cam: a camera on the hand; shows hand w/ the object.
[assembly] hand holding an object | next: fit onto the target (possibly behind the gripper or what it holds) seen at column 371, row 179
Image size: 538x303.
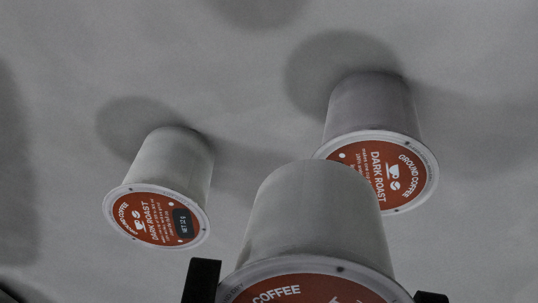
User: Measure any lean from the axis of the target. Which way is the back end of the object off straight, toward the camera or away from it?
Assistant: Toward the camera, by 11°.
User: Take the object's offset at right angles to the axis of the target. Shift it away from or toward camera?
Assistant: Away
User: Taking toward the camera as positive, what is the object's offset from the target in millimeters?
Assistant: 29.5 mm
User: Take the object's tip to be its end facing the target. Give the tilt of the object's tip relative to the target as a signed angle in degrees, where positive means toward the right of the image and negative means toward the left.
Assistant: -2°
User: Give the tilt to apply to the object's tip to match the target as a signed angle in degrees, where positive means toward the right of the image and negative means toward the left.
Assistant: +2°
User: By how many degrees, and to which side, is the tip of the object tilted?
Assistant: 2° to the left
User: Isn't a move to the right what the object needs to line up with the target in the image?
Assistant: Yes
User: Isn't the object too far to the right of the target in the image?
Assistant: No
